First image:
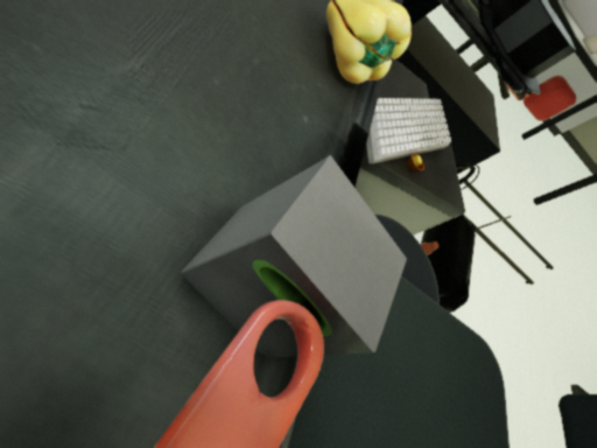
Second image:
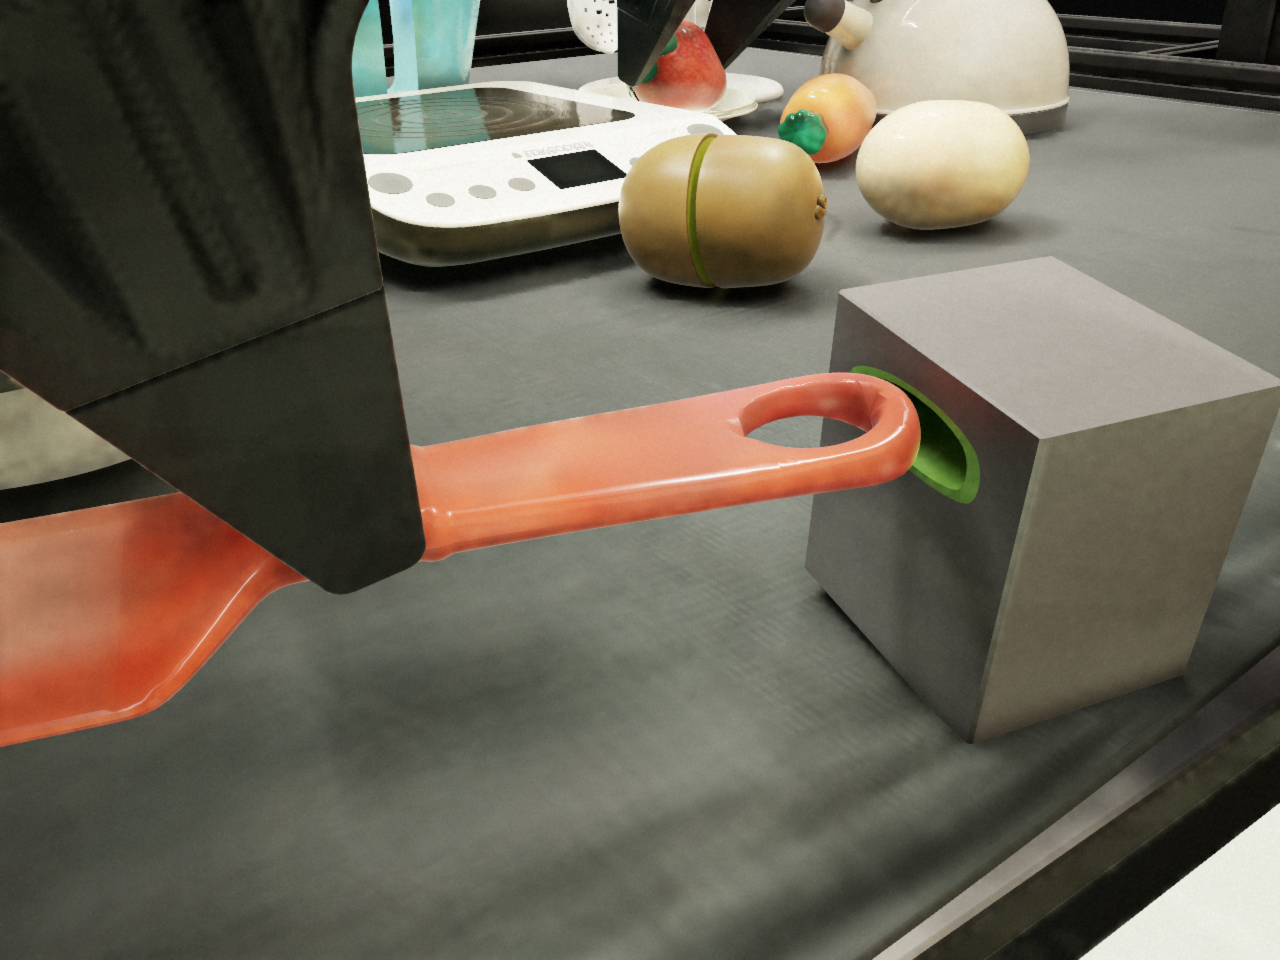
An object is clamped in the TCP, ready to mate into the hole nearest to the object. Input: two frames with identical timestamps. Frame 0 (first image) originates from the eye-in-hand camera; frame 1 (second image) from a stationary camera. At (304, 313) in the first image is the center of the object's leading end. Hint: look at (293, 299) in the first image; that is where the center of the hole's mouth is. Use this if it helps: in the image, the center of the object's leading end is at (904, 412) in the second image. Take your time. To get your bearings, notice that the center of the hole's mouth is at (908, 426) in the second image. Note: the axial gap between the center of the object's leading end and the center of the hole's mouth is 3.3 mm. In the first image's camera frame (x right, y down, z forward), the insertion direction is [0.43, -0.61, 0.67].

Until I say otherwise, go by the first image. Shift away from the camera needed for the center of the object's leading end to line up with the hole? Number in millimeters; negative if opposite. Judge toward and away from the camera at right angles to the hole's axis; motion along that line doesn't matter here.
2
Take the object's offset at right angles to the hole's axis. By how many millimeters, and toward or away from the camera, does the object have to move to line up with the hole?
2 mm away from the camera.
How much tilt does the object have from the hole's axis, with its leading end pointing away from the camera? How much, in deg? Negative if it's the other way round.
0.5
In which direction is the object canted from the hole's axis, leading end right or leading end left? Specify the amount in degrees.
right, 1.4 deg
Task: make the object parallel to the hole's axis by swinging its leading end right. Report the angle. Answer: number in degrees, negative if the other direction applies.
-1.4
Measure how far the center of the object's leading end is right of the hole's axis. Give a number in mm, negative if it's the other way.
5
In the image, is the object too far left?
No
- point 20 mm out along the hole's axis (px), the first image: (257, 360)
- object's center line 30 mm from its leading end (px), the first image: (243, 419)
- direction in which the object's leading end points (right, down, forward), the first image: [0.45, -0.59, 0.67]
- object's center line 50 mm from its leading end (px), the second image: (549, 481)
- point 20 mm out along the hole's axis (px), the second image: (782, 453)
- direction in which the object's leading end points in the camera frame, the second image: [0.93, -0.18, 0.32]
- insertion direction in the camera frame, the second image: [0.92, -0.19, 0.34]
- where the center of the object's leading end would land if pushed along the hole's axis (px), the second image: (925, 408)
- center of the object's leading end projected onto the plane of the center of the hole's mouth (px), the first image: (309, 304)
